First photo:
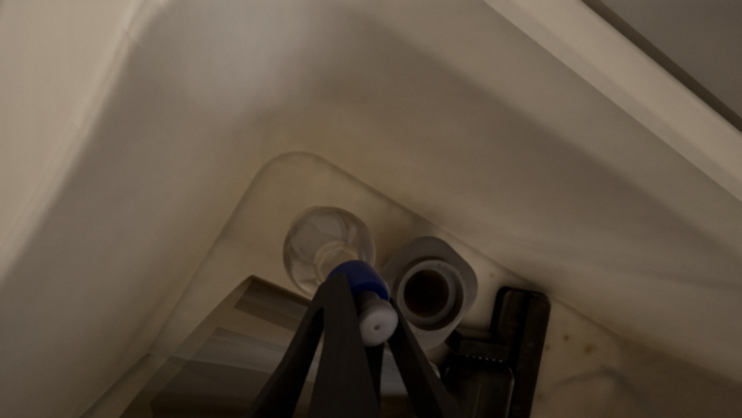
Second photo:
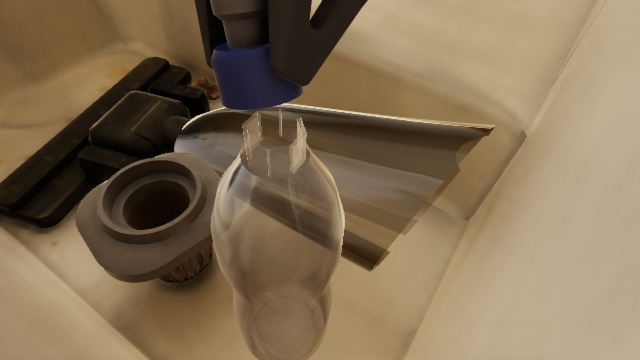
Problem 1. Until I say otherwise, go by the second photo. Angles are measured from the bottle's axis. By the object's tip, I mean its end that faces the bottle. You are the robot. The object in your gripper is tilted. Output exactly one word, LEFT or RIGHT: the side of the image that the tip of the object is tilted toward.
RIGHT
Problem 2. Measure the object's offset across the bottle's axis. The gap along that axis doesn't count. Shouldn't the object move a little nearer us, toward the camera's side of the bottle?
Yes
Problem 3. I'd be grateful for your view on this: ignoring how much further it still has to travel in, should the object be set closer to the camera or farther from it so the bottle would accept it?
closer
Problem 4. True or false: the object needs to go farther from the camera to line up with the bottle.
False
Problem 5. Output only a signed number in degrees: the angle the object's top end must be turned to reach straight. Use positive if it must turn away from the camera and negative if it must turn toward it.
-20
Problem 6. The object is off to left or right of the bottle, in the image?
Left
